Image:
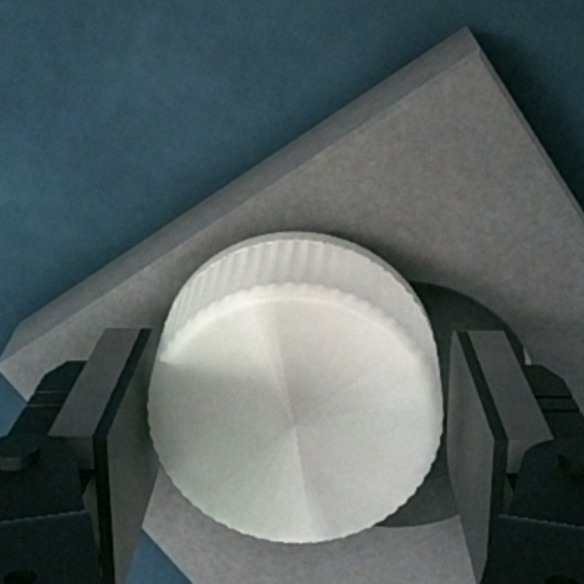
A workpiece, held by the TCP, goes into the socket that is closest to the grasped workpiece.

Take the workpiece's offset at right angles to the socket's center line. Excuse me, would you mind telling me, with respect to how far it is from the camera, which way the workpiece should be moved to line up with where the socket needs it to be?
Farther from the camera
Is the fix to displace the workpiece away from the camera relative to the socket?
Yes
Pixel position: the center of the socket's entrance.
(397, 410)
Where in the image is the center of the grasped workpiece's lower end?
(299, 359)
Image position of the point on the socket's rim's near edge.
(391, 280)
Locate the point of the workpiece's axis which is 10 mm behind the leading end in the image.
(297, 392)
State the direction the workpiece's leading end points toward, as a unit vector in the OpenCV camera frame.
[0.02, -0.40, 0.92]
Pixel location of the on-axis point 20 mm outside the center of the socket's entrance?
(407, 484)
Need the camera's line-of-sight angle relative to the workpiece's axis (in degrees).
27.5
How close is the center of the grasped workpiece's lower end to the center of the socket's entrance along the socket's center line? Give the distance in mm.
3.1 mm
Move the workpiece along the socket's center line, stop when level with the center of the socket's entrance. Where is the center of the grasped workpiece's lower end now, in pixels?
(299, 349)
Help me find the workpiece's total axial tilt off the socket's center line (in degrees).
0.8
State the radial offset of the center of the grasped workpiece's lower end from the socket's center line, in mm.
18.5
